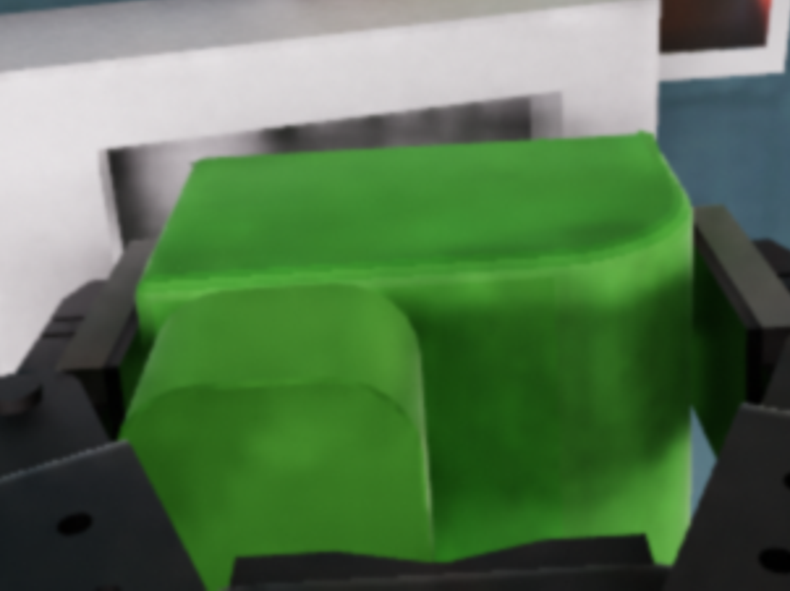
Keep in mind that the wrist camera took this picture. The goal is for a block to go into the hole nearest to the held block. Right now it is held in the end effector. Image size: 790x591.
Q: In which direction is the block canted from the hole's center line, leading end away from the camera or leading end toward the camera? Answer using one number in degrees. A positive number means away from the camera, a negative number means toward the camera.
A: 6

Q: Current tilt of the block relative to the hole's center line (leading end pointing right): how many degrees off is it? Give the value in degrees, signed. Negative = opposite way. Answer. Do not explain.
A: 10

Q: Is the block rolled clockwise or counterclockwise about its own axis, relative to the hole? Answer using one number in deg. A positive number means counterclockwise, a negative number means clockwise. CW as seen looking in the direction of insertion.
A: 0

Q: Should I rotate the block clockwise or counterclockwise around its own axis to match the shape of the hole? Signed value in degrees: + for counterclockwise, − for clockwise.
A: 0
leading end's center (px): x=434, y=348
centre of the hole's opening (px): x=353, y=322
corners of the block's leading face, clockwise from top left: x=189, y=158, x=652, y=128, x=654, y=520, x=240, y=545
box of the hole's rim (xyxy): [95, 90, 565, 539]
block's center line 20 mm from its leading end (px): x=438, y=428
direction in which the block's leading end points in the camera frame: [0.00, -0.30, 0.96]
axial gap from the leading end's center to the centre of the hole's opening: 9.2 mm
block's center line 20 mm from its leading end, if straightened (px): x=469, y=433
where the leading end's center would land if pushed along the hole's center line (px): x=420, y=315
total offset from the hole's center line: 10.2 mm
